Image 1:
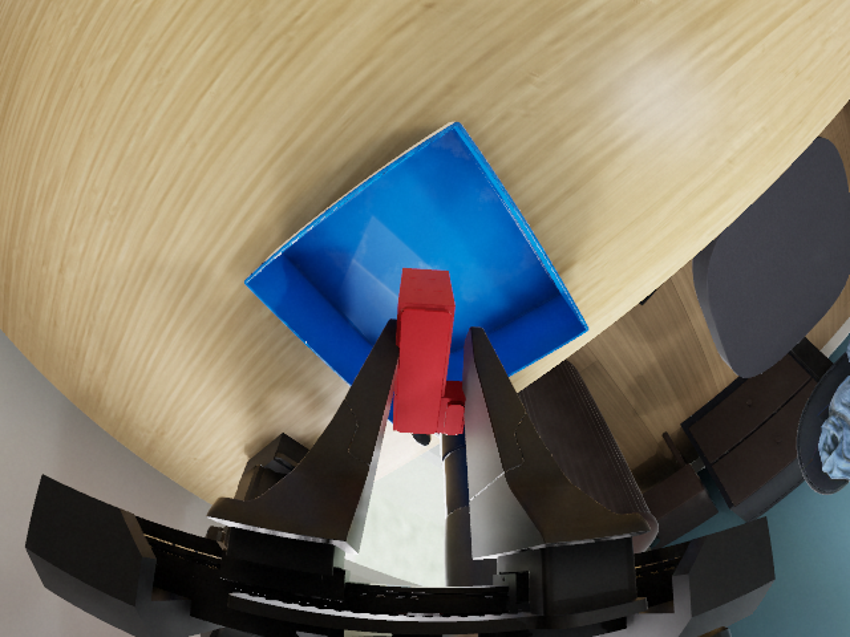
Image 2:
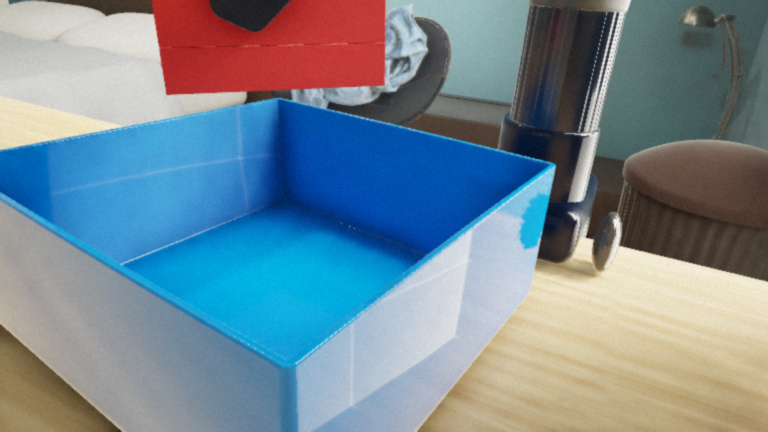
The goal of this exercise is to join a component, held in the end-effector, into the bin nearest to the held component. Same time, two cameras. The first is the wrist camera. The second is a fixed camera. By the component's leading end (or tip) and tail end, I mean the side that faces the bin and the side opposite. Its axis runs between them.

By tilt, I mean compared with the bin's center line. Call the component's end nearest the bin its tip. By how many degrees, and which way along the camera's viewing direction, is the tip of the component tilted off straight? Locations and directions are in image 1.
3° away from the camera

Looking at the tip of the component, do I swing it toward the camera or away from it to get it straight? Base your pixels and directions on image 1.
Toward

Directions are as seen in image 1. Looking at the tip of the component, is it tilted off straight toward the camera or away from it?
Away

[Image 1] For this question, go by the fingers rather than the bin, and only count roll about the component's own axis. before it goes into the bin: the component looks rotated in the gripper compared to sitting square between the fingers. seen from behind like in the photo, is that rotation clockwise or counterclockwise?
counterclockwise

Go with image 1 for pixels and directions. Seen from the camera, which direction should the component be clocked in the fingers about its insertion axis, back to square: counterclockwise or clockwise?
clockwise

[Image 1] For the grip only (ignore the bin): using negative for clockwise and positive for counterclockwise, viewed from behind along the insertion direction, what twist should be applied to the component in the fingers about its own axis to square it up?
-3°
